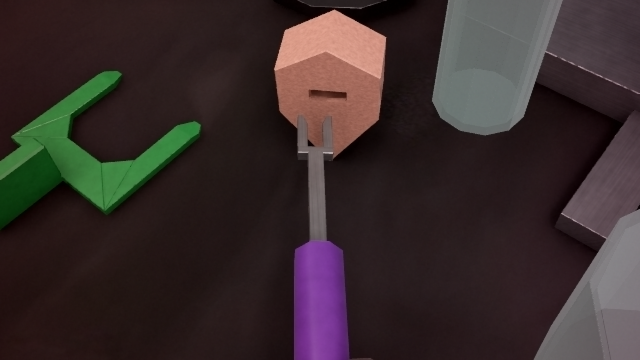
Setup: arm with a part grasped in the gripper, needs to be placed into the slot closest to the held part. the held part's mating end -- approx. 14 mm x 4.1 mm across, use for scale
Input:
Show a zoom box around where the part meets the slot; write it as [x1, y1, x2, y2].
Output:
[200, 70, 390, 260]
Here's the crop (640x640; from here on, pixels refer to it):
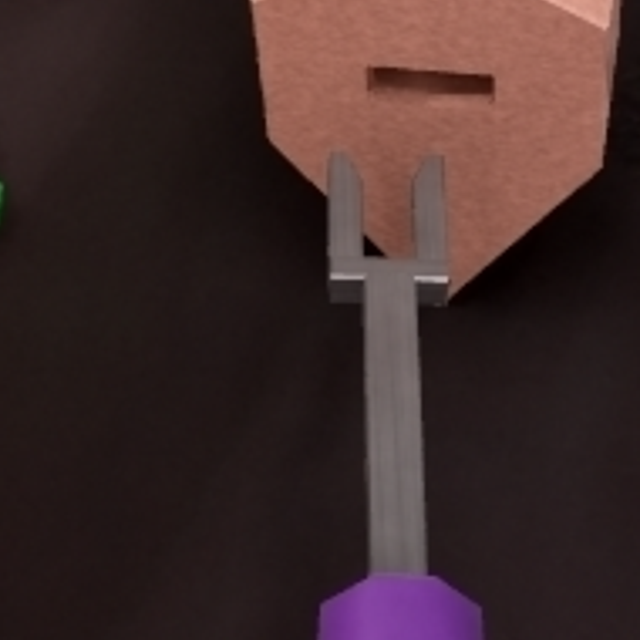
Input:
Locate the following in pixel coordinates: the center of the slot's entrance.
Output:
(430, 88)
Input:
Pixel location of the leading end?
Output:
(385, 163)
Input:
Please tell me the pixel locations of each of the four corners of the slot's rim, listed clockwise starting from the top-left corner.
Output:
(364, 65), (494, 75), (494, 111), (367, 101)
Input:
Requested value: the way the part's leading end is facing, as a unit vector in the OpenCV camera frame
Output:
[-0.03, -0.73, 0.68]
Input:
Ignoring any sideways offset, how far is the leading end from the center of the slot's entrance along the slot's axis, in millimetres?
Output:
11.8 mm
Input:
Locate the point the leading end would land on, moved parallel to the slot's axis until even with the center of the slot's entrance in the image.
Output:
(399, 94)
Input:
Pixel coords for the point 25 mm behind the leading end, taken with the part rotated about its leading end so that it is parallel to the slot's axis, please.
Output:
(352, 322)
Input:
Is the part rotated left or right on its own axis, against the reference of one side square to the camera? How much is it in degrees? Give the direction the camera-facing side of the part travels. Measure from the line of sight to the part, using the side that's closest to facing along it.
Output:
4.6 deg right
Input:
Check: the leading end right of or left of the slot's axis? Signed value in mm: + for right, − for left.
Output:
-3.6
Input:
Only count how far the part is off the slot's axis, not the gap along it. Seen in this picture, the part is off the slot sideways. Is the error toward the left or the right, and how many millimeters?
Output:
Toward the left, 3.6 mm
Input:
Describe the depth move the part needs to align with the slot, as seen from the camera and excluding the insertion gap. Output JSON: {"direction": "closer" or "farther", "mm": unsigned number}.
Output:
{"direction": "closer", "mm": 2.2}
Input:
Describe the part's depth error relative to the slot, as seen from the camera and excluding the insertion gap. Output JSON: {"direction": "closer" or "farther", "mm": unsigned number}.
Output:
{"direction": "farther", "mm": 2.2}
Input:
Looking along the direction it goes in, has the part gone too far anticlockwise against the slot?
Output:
No
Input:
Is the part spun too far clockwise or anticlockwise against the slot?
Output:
clockwise
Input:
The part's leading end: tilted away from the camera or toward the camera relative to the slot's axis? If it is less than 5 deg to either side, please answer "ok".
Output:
away
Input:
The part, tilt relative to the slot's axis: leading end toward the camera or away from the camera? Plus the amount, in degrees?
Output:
7.6 deg away
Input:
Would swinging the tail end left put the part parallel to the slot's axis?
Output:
yes
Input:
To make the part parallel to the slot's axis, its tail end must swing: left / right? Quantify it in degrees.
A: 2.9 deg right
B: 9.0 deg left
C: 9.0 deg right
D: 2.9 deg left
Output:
B
